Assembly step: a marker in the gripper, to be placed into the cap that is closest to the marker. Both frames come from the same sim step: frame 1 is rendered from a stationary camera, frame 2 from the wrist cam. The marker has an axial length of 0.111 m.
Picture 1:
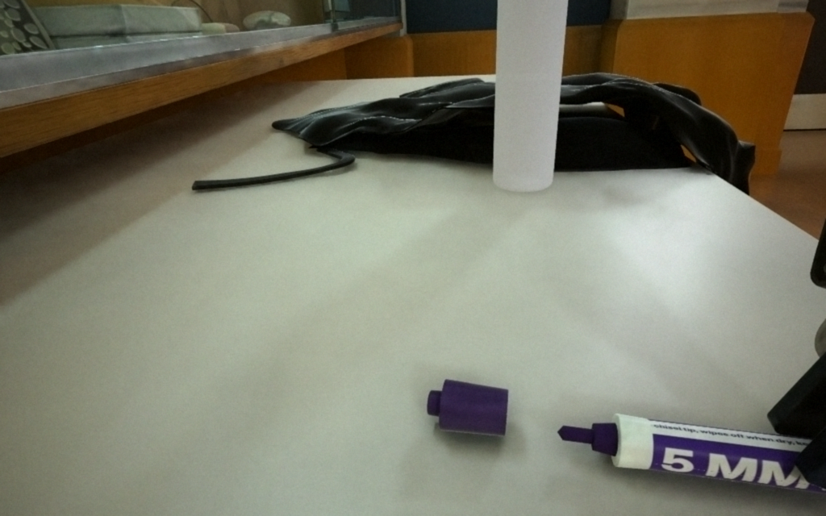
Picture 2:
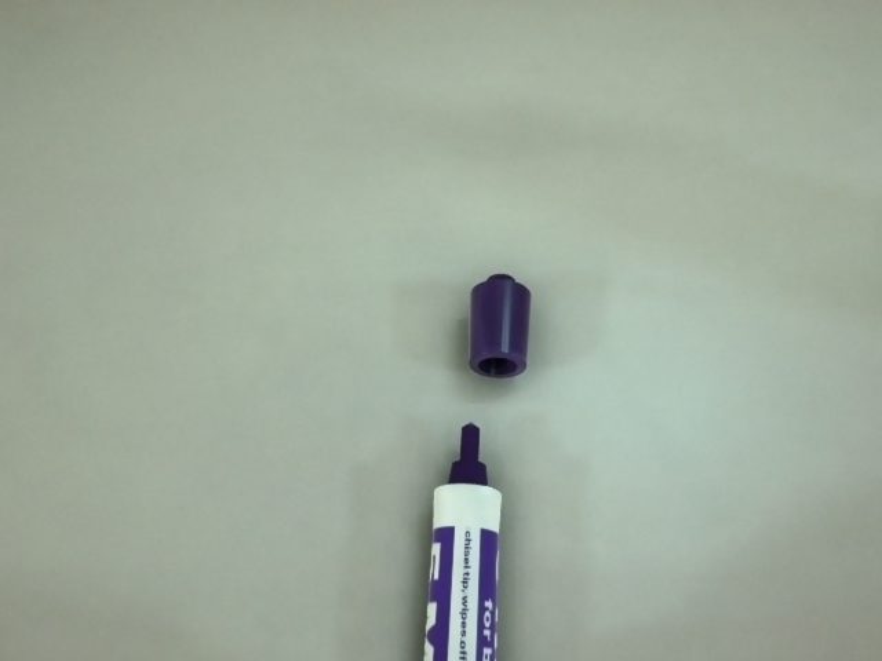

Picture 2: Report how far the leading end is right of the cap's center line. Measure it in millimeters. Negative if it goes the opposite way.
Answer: -6.5
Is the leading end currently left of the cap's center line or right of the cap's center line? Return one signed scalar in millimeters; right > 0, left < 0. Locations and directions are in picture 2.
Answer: -6.5
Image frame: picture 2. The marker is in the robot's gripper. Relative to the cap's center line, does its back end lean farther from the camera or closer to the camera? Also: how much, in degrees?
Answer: 0°
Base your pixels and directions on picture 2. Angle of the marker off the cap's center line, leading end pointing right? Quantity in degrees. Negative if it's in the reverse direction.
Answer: -1
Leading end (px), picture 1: (556, 432)
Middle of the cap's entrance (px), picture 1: (507, 412)
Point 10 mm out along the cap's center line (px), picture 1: (535, 416)
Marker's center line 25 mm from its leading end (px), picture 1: (633, 441)
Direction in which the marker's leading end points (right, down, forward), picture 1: [-0.98, -0.07, 0.19]
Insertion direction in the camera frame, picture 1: [-0.98, -0.07, 0.21]
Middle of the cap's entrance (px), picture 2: (497, 366)
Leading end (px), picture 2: (471, 421)
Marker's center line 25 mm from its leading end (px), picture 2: (466, 516)
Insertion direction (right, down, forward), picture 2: [0.08, -0.87, 0.49]
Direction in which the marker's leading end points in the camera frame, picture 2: [0.07, -0.87, 0.49]
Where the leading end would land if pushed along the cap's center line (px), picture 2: (474, 364)
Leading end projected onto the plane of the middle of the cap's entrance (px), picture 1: (506, 425)
